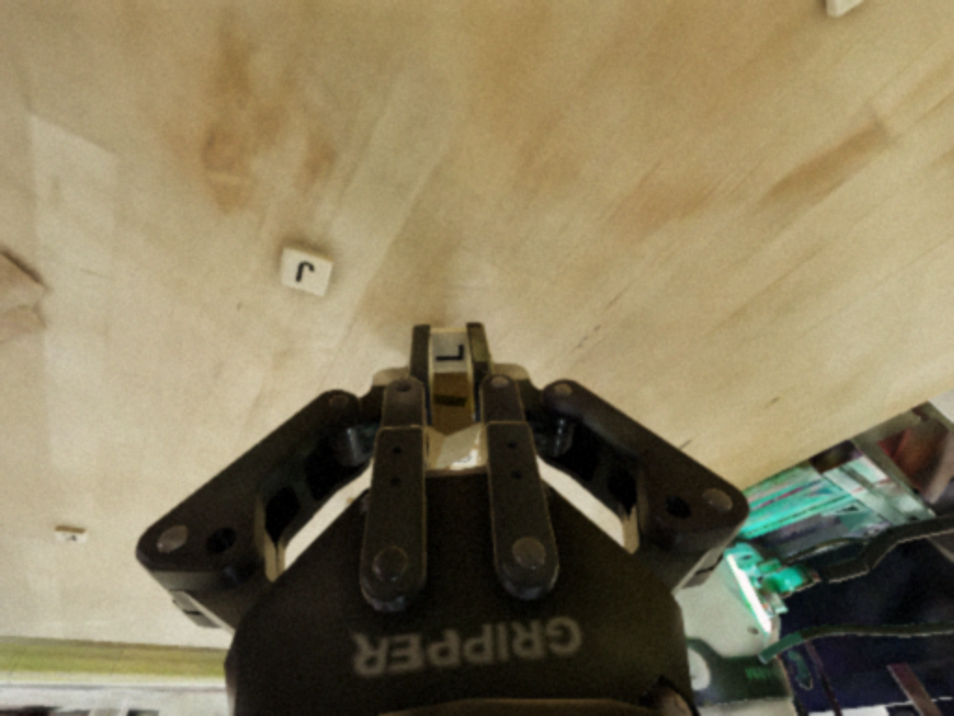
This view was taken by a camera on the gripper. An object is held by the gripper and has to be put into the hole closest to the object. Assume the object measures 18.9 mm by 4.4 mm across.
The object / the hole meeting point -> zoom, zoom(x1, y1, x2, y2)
zoom(330, 280, 520, 470)
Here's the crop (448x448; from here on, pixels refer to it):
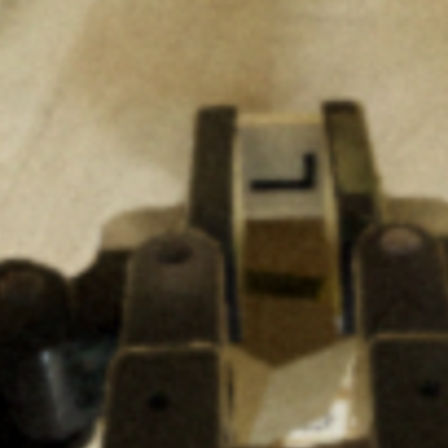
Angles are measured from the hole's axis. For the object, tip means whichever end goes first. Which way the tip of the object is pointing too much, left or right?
It points too much to the right.
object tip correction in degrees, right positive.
-16.0
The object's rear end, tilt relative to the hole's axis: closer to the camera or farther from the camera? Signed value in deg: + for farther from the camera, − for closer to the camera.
11.9
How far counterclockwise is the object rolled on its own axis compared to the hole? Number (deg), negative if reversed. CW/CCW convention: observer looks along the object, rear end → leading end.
-1.7
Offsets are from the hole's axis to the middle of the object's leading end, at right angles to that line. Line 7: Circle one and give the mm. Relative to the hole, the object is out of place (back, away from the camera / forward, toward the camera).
Back, away from the camera, 5.7 mm
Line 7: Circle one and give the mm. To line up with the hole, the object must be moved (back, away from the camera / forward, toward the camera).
Forward, toward the camera, 5.7 mm
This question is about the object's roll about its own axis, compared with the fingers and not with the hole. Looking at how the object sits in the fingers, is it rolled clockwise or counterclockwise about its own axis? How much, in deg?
Clockwise, 0.7 degrees
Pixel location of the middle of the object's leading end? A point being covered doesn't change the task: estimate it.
(285, 213)
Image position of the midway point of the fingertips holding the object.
(283, 149)
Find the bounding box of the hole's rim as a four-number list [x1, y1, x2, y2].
[217, 265, 326, 302]
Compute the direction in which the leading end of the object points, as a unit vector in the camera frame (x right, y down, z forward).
[0.00, 0.87, 0.49]
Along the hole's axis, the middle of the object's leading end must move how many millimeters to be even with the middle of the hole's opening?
12.9 mm
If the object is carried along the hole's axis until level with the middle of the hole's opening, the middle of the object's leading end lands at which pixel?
(271, 260)
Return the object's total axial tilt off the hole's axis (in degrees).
19.8 degrees
